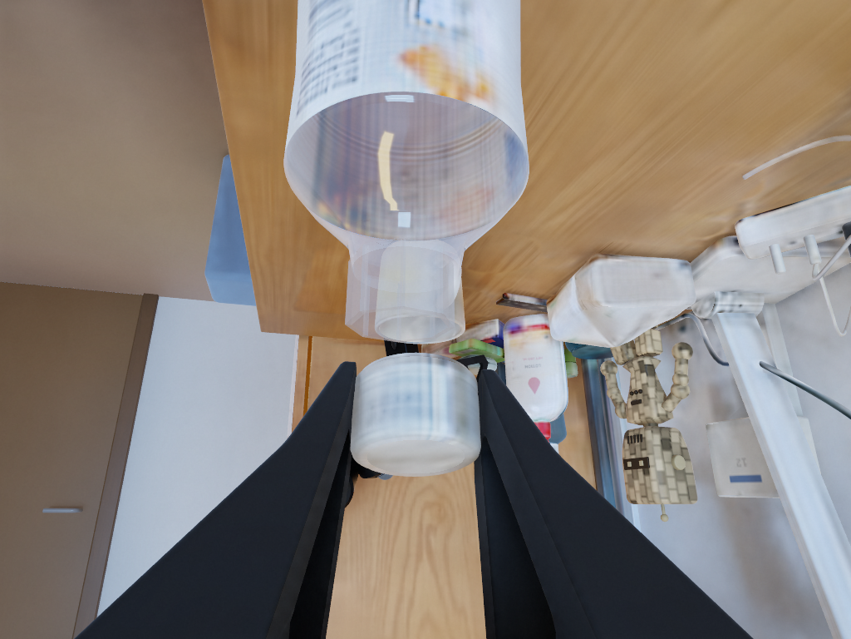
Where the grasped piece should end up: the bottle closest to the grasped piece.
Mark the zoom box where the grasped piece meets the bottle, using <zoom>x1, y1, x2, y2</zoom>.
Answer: <zoom>240, 250, 490, 500</zoom>
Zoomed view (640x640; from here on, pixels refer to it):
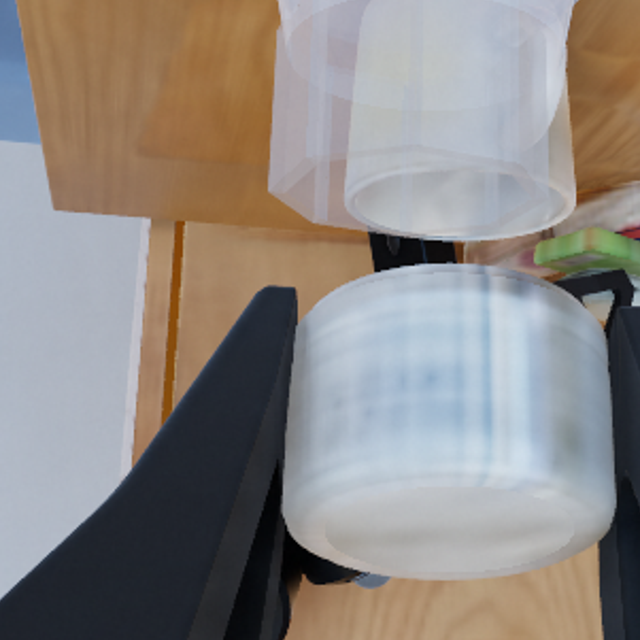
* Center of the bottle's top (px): (409, 195)
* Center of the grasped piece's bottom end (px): (448, 332)
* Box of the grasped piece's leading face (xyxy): [303, 257, 592, 394]
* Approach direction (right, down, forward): [0.00, -0.94, 0.34]
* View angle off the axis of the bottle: 71°
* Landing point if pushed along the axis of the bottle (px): (449, 242)
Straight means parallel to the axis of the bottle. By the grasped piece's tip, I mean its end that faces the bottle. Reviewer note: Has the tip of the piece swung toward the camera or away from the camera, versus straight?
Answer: The tip has swung 15° away from the camera.
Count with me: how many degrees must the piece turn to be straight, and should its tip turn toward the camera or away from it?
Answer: 15 degrees, toward the camera.
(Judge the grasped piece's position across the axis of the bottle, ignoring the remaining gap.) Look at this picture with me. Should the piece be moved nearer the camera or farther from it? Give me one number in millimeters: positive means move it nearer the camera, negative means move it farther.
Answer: +13.7 mm
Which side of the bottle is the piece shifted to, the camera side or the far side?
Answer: The far side, 13.7 mm.
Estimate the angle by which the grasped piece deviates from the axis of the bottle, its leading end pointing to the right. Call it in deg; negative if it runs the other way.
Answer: 0
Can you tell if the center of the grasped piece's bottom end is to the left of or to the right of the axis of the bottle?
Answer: Right
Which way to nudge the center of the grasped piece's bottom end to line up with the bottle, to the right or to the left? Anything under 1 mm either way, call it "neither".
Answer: Left
